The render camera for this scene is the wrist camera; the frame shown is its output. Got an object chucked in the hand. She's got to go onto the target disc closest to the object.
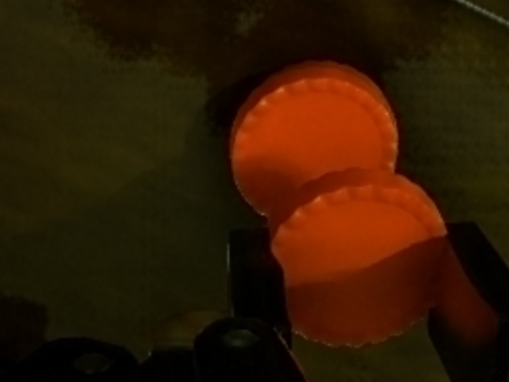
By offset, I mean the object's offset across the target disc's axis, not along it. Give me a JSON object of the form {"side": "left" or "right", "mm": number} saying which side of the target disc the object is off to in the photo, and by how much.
{"side": "right", "mm": 1.6}
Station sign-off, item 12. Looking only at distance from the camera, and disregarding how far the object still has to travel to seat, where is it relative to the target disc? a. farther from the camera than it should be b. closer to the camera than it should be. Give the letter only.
a
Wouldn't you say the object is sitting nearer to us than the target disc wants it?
No
